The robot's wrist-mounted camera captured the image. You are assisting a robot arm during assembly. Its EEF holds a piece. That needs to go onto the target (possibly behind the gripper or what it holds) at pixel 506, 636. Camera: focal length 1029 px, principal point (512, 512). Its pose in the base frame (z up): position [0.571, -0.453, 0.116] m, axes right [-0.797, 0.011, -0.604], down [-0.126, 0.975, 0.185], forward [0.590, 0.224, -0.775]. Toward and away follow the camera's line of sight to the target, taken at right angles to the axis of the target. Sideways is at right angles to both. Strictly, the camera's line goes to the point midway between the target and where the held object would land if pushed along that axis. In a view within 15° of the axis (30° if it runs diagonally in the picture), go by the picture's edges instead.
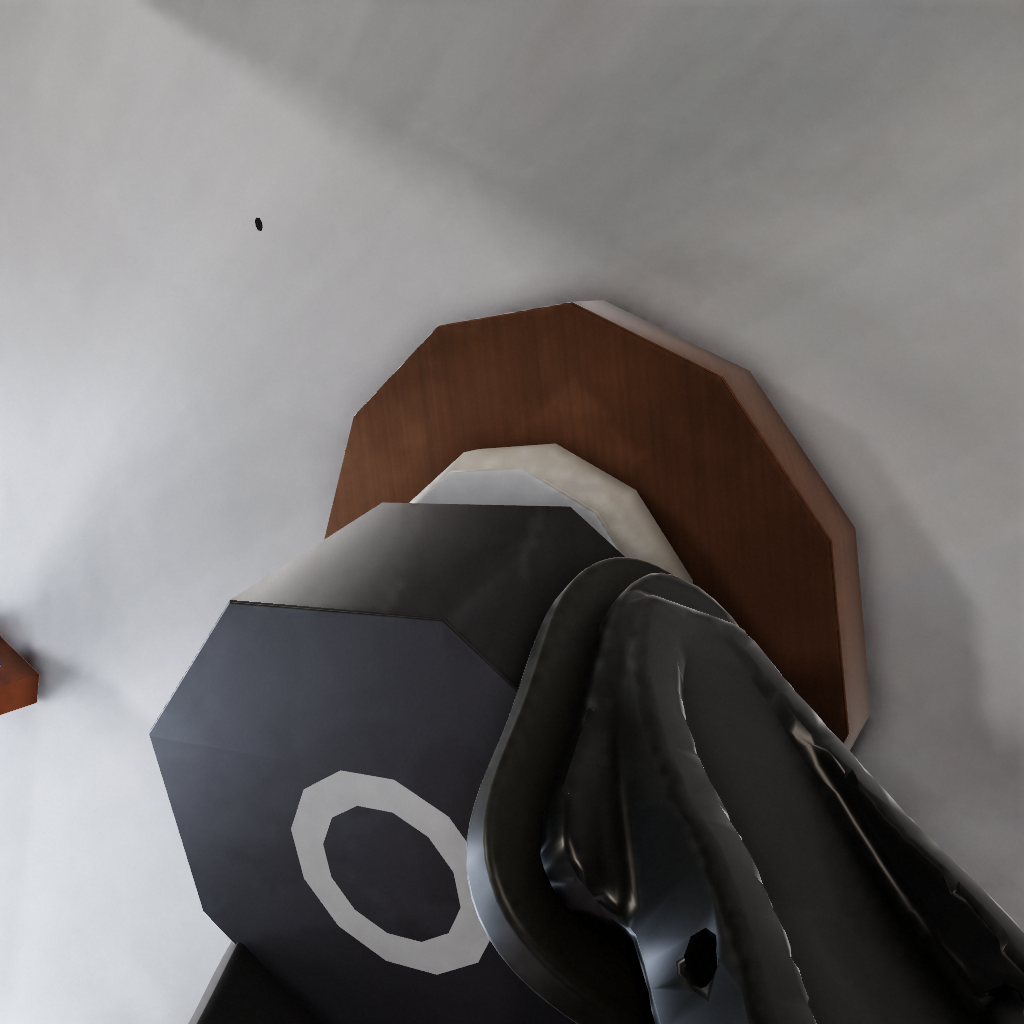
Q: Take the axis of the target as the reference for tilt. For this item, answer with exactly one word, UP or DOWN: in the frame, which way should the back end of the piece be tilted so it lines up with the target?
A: UP
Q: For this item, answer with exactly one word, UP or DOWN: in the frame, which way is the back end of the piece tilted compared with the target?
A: DOWN
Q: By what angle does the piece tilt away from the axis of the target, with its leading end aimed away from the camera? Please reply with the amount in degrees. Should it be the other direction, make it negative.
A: 3
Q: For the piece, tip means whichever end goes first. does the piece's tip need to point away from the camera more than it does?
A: no
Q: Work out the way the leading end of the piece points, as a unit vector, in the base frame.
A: [0.18, -0.16, -0.97]
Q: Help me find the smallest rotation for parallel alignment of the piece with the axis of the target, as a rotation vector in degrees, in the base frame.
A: [9, 10, 0]
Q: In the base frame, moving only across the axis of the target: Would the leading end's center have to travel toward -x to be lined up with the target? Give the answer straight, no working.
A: No
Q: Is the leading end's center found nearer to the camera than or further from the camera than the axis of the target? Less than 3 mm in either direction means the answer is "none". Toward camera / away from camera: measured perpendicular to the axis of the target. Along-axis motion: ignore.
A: none
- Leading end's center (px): (511, 729)
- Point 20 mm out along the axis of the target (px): (402, 683)
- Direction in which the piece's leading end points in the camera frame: [0.45, -0.36, 0.82]
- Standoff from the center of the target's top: 7.6 mm
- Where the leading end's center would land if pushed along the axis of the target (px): (547, 708)
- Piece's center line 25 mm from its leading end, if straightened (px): (369, 811)
